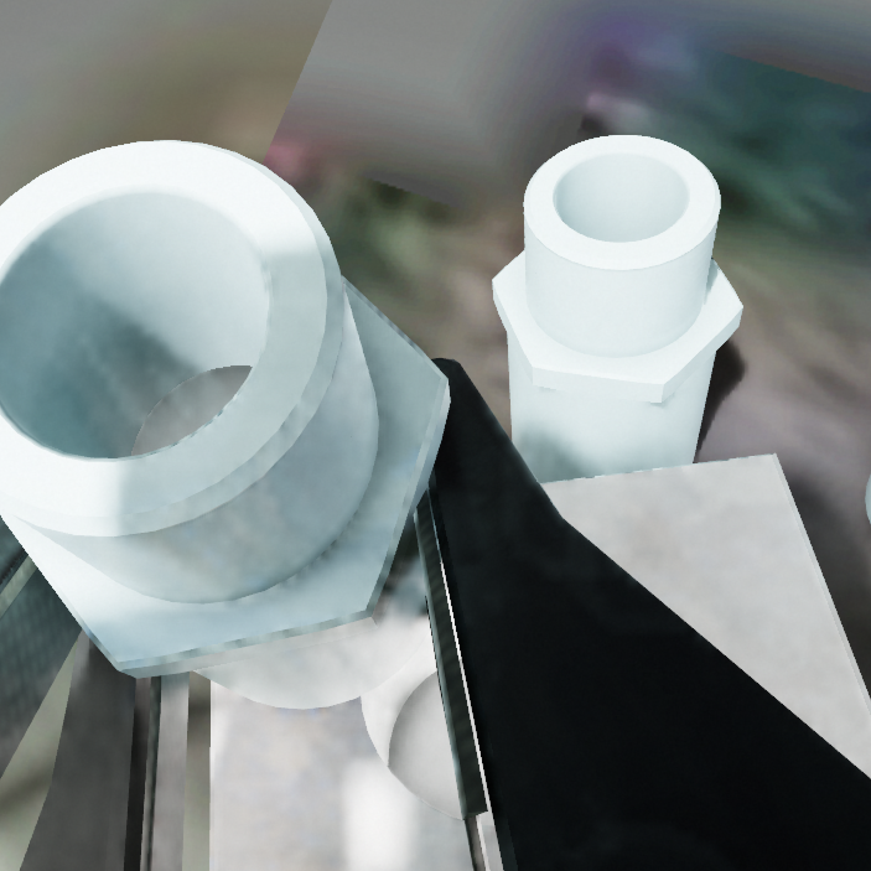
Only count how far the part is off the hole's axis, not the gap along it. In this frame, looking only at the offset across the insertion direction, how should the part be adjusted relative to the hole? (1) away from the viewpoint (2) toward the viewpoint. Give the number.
2

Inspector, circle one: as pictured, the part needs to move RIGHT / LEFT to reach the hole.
Right

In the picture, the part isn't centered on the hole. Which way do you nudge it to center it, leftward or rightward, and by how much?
Rightward, 17.8 mm

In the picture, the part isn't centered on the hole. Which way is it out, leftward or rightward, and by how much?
Leftward, 17.8 mm

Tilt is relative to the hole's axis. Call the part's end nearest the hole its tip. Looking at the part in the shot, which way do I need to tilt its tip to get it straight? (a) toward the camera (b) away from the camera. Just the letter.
a

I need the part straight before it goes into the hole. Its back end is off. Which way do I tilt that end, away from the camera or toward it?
Away from the camera.

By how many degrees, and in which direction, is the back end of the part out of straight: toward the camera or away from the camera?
14°, toward the camera
